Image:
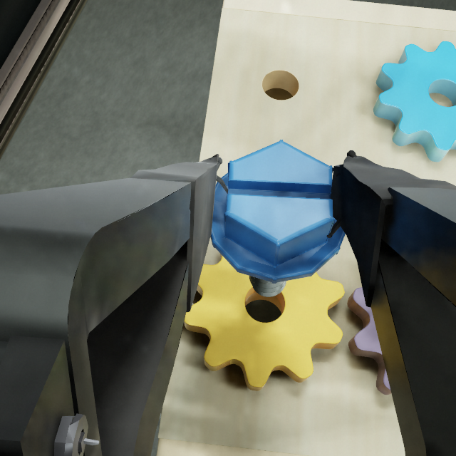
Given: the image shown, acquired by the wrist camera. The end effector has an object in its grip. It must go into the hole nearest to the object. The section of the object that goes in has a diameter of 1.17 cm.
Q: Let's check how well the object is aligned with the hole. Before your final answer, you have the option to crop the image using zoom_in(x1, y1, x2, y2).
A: zoom_in(200, 190, 330, 320)
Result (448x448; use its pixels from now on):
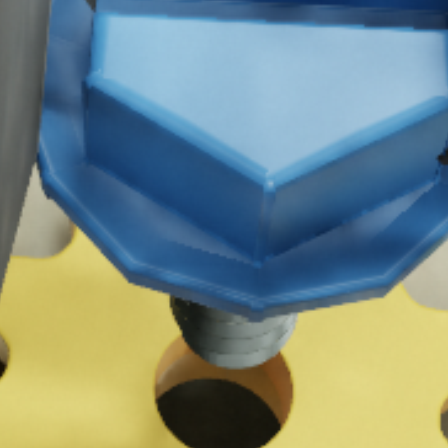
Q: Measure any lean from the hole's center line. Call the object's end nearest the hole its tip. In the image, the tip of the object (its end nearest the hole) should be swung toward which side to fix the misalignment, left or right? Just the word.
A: left
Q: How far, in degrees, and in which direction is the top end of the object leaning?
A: 3° to the left
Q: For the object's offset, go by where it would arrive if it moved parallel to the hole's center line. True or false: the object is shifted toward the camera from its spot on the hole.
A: False
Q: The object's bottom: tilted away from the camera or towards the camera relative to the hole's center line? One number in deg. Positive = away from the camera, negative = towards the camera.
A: -1
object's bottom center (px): (236,315)
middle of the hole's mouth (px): (223,388)
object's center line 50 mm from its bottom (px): (273,59)
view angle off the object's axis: 20°
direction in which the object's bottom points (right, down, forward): [0.02, 0.43, 0.90]
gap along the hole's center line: 11.9 mm
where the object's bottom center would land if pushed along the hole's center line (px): (225,354)
